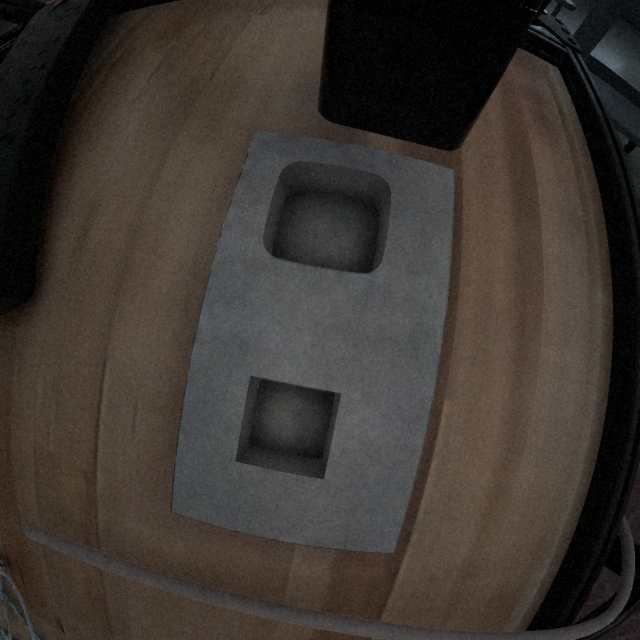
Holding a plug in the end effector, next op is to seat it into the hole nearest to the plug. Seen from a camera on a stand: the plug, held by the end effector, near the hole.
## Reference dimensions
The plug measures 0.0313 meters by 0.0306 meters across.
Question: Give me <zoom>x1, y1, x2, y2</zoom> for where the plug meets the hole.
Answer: <zoom>190, 0, 580, 390</zoom>
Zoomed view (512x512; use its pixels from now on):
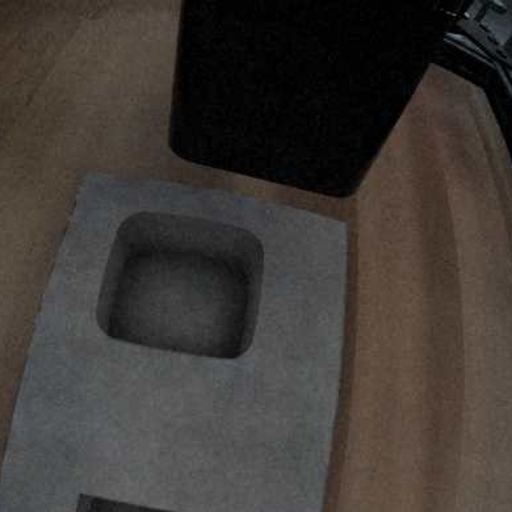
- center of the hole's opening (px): (183, 278)
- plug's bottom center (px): (266, 130)
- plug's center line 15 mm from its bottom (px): (289, 56)
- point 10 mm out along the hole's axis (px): (186, 255)
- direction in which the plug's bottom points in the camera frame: [-0.08, 0.28, 0.96]
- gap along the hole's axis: 30.4 mm
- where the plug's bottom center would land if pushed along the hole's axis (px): (237, 224)
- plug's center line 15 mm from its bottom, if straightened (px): (286, 62)

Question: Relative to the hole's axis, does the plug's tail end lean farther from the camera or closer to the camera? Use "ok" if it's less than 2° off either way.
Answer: farther

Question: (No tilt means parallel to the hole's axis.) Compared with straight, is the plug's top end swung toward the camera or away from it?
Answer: The top end is swung away from the camera.

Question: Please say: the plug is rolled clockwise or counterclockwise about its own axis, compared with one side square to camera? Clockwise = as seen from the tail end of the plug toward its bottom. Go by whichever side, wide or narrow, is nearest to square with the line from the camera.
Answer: counterclockwise

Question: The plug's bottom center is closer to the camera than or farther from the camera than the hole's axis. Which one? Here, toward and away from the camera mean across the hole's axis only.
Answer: farther

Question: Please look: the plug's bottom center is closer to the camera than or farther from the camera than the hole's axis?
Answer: farther

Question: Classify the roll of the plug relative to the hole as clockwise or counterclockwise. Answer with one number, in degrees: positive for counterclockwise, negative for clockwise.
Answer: 0

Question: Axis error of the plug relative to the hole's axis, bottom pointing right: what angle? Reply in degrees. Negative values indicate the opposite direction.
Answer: -1
